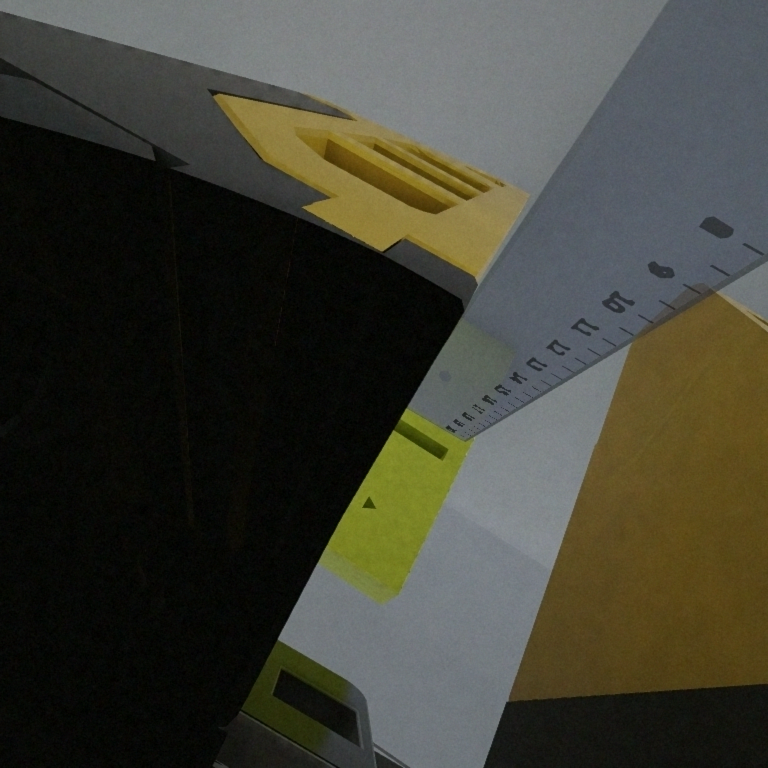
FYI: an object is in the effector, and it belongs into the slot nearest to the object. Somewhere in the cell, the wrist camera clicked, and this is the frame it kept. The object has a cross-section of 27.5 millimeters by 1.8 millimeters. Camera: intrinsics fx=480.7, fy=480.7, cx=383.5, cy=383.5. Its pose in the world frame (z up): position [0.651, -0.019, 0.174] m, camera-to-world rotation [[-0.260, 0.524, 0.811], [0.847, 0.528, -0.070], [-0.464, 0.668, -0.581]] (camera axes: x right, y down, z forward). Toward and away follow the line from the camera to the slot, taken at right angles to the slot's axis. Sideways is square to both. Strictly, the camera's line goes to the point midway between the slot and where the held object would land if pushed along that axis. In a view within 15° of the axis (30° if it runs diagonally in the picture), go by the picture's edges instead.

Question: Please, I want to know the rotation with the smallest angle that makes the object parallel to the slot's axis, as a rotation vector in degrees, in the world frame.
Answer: [0, -17, 2]
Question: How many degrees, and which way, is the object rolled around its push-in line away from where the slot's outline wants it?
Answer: 3° counterclockwise.
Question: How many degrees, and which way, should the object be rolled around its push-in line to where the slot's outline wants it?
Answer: 3° clockwise.
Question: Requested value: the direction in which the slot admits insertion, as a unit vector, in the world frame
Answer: [1.00, 0.00, 0.00]
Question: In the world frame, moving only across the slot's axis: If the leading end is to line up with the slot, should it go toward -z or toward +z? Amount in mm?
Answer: -z, 0.3 mm
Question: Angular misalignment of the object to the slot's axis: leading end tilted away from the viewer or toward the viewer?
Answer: away
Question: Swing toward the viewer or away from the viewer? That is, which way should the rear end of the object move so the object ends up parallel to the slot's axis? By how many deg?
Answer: away, 17°
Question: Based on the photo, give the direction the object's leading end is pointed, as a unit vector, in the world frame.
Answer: [0.96, -0.03, -0.29]
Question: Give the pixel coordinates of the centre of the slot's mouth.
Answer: (411,433)
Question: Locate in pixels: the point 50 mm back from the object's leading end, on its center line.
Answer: (476,381)
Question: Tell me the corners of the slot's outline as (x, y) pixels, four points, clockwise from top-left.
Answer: (380,406), (448,449), (442,461), (373,417)
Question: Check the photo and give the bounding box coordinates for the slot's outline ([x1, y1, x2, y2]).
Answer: [373, 406, 448, 461]
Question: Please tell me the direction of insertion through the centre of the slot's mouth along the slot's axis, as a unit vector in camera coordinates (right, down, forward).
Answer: [-0.26, 0.52, 0.81]
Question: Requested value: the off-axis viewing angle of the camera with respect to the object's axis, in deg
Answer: 19°
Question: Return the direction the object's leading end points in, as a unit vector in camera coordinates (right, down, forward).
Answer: [-0.13, 0.29, 0.95]
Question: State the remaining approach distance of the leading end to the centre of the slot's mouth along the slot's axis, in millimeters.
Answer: 15.6 mm
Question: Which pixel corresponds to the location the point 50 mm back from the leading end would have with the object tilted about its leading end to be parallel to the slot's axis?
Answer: (494,340)
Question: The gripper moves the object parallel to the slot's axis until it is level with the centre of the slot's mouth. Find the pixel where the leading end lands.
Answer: (420,439)
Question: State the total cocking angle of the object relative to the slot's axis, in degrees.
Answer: 17°
